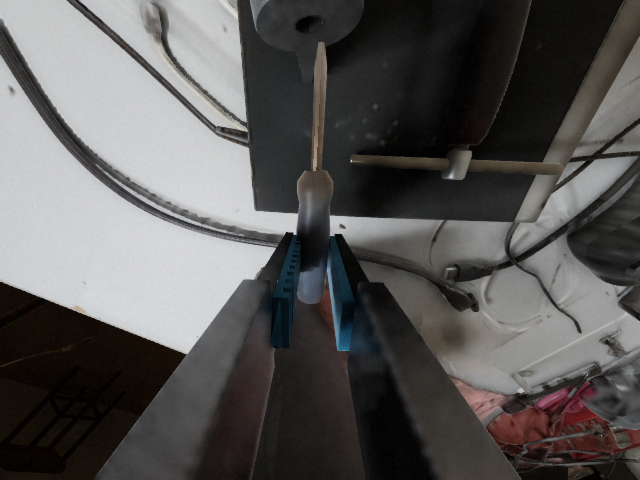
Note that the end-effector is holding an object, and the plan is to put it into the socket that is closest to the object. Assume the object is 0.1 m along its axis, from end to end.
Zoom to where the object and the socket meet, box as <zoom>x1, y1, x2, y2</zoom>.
<zoom>240, 0, 430, 190</zoom>
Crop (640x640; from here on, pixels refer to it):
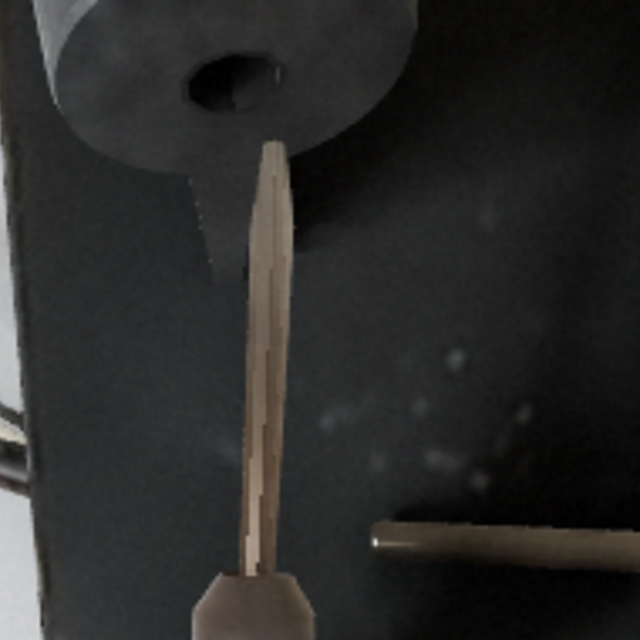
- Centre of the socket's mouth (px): x=233, y=84
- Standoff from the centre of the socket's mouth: 3.2 mm
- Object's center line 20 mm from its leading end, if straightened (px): x=299, y=404

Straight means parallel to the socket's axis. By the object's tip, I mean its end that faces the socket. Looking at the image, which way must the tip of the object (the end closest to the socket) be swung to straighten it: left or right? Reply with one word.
left

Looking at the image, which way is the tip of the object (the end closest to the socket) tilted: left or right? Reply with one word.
right
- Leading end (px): x=275, y=138
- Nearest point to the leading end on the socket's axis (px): x=239, y=135
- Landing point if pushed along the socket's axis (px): x=270, y=89
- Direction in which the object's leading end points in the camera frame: [0.05, -0.89, -0.45]

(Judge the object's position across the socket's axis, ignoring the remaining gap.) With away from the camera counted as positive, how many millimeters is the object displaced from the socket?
1.7 mm

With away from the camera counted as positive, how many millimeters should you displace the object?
-1.7 mm
